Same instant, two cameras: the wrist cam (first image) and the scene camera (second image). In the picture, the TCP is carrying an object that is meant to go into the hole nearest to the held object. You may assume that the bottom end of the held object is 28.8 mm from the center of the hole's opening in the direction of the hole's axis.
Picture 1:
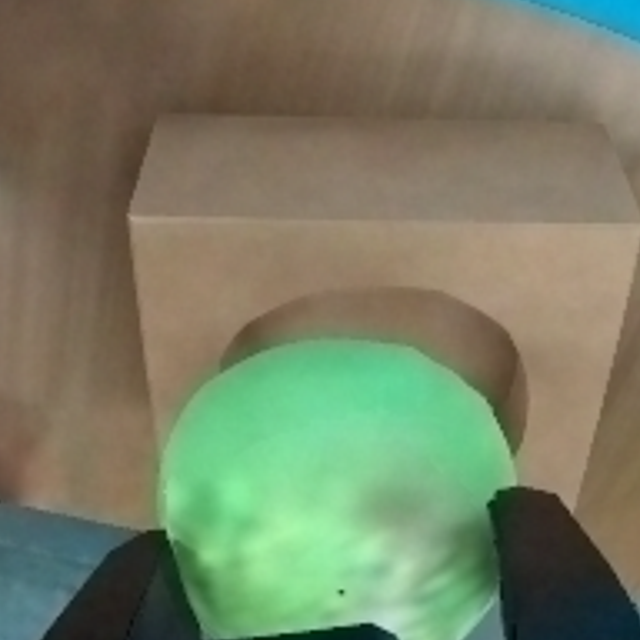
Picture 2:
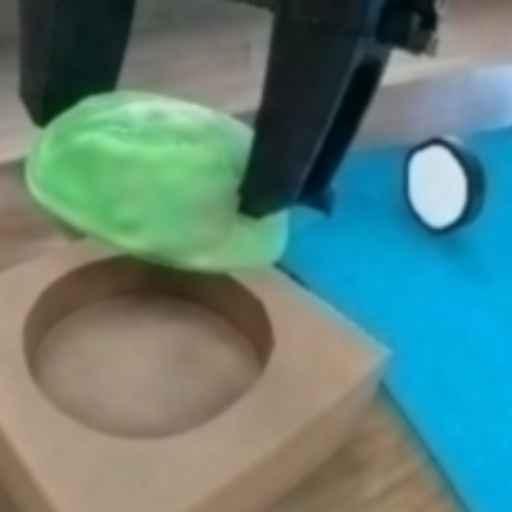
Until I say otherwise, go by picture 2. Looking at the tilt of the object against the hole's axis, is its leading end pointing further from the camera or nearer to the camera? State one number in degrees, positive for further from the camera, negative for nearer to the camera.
-17
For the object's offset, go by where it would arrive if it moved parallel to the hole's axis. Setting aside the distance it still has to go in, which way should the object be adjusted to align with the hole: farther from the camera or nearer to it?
Nearer
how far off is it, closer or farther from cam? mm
farther, 8 mm
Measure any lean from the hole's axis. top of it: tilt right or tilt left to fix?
left
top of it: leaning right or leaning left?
right
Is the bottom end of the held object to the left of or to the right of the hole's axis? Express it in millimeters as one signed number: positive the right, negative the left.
0
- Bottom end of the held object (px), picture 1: [342, 509]
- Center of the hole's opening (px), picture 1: [374, 413]
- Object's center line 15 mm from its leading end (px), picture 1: [339, 552]
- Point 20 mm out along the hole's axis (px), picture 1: [376, 491]
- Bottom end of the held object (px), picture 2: [152, 215]
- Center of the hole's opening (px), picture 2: [147, 330]
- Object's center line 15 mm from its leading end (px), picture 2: [171, 154]
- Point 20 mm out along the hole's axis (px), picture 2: [150, 267]
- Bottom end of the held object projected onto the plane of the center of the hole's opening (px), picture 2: [148, 308]
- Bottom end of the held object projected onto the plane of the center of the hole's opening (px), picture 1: [342, 394]
